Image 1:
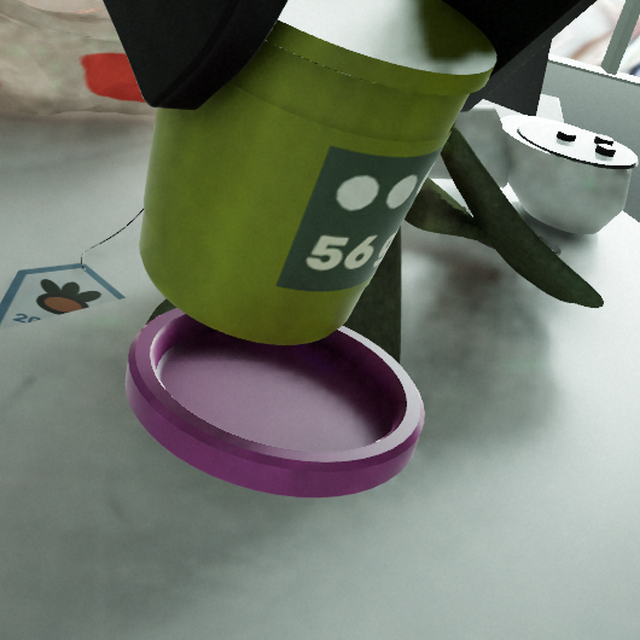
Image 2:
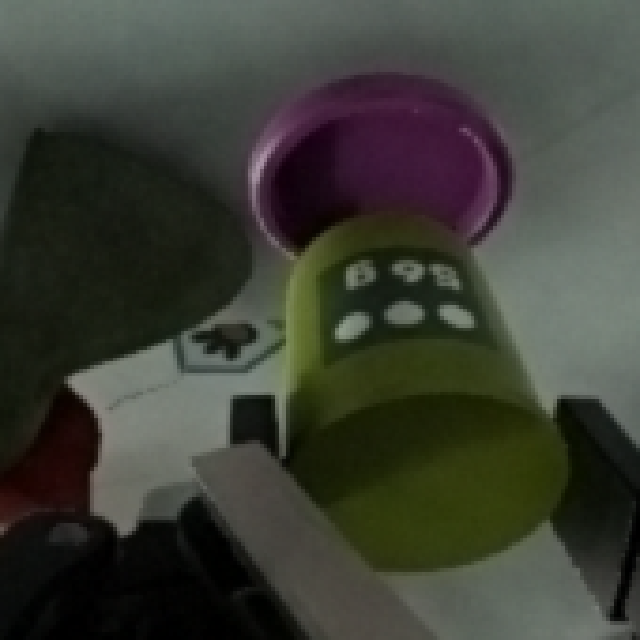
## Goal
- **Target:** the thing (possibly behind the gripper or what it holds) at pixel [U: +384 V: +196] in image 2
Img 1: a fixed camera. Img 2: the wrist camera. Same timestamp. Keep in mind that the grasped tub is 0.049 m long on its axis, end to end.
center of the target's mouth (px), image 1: (281, 371)
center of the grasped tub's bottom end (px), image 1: (246, 276)
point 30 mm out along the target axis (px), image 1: (324, 206)
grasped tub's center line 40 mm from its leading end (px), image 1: (327, 54)
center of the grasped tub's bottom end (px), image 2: (384, 286)
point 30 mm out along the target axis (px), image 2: (398, 322)
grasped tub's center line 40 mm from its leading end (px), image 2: (407, 448)
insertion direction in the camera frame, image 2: [0.01, -0.80, 0.60]
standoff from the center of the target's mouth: 0.0113 m
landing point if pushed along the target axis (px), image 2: (380, 242)
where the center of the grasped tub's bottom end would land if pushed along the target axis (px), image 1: (233, 333)
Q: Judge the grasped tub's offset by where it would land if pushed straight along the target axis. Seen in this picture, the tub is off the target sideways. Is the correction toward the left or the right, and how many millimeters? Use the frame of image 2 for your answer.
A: Toward the right, 1.8 mm
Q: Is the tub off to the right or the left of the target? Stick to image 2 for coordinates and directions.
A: It's off to the left.
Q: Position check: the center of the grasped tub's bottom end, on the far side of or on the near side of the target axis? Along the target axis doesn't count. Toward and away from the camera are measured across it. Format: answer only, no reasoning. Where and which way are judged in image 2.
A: far side
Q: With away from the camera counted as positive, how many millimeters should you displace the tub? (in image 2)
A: -12.8 mm
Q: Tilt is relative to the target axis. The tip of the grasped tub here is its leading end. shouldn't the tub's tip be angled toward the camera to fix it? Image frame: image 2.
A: yes
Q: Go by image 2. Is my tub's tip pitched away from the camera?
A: Yes.
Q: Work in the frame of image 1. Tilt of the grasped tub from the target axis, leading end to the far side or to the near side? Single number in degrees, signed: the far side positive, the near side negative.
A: 6.6
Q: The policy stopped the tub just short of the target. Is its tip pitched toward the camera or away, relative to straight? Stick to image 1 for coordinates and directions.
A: Its tip is pitched away from the camera.
